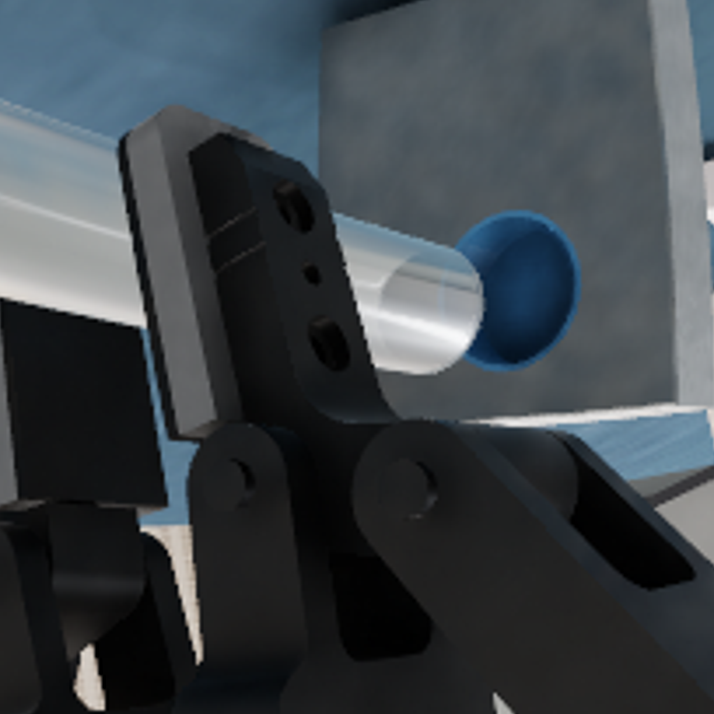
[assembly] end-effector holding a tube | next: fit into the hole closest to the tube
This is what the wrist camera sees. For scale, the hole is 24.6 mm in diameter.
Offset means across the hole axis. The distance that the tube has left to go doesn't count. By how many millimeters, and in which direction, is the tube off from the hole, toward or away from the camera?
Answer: 8.3 mm away from the camera
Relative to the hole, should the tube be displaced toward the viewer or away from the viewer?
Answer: Toward the viewer
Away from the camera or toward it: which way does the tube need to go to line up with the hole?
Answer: toward
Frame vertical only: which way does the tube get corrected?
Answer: Toward the top
